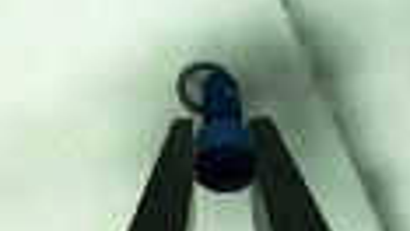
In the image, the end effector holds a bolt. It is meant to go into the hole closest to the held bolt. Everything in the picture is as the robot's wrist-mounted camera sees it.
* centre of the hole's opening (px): (204, 88)
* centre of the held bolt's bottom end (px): (219, 86)
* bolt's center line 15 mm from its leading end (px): (222, 126)
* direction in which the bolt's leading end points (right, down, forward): [-0.07, -0.56, 0.82]
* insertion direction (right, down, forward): [-0.01, -0.36, 0.93]
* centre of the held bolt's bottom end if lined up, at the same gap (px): (204, 91)
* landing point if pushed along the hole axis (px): (219, 83)
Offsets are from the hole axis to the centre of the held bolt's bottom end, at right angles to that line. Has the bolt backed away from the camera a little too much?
No
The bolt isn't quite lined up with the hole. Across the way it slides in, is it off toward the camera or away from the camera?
toward
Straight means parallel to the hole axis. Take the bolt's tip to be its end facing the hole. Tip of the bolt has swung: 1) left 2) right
1
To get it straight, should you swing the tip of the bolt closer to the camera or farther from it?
farther
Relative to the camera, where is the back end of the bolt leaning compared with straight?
Away from the camera
